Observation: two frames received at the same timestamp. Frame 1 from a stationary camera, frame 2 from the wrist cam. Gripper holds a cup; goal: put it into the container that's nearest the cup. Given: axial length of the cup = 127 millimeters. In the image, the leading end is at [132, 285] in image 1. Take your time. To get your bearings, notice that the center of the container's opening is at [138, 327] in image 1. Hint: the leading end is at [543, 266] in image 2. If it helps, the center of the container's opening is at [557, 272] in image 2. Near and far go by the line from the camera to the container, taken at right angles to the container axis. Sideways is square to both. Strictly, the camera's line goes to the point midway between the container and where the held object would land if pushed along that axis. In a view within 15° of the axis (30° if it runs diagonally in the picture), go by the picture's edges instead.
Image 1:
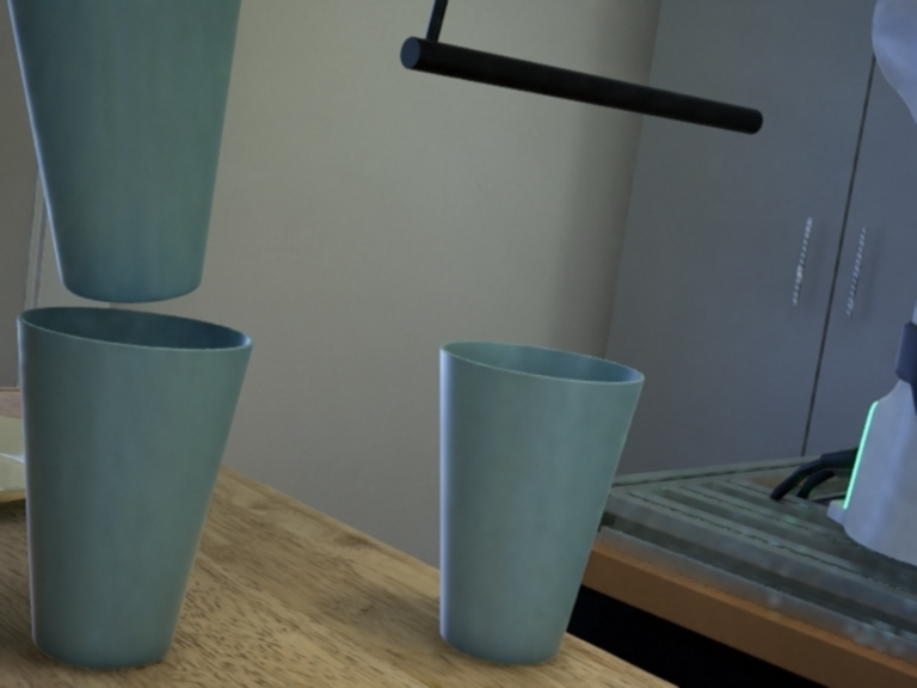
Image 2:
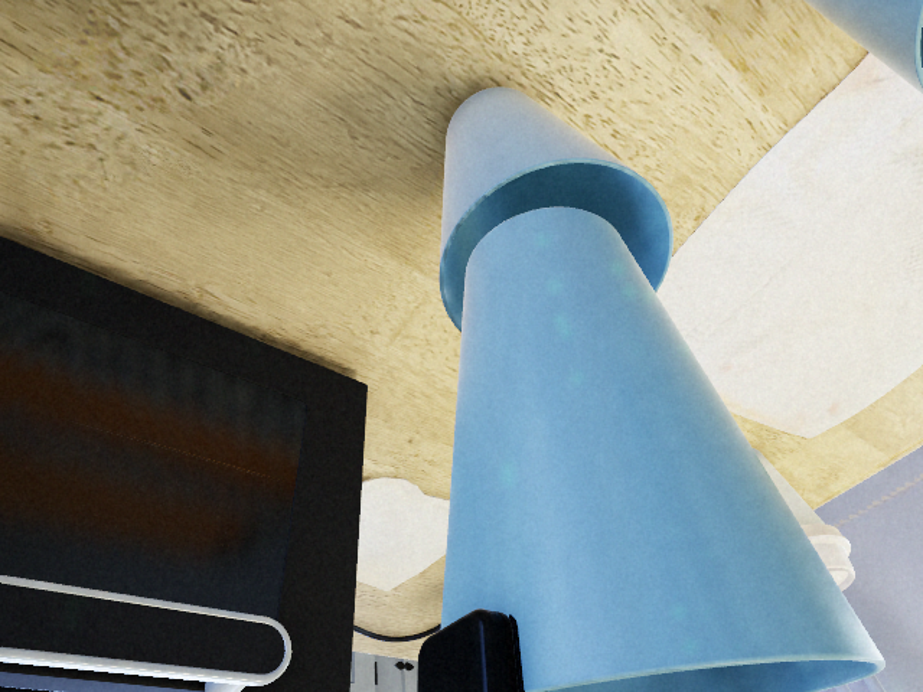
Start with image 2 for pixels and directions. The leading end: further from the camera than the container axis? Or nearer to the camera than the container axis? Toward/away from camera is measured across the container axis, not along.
Nearer
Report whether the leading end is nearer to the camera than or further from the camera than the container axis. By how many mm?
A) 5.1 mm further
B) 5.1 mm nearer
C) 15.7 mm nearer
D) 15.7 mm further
C
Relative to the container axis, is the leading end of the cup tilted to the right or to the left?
Right
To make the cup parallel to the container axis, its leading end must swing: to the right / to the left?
Left
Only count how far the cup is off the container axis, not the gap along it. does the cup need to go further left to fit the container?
no
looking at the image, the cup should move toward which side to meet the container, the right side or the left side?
the right side
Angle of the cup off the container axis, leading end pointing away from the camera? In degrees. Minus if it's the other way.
-9
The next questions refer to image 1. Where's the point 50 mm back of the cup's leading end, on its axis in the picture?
[129, 158]
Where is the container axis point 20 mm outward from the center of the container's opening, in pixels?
[143, 275]
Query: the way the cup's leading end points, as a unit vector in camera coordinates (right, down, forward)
[-0.05, 0.95, 0.31]
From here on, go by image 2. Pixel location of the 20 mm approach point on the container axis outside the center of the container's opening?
[572, 305]
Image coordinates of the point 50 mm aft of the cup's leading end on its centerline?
[573, 390]
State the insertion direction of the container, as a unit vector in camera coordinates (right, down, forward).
[-0.14, -0.66, 0.74]
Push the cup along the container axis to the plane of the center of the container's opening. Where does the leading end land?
[534, 244]
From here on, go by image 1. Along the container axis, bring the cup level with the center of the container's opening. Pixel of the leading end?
[128, 319]
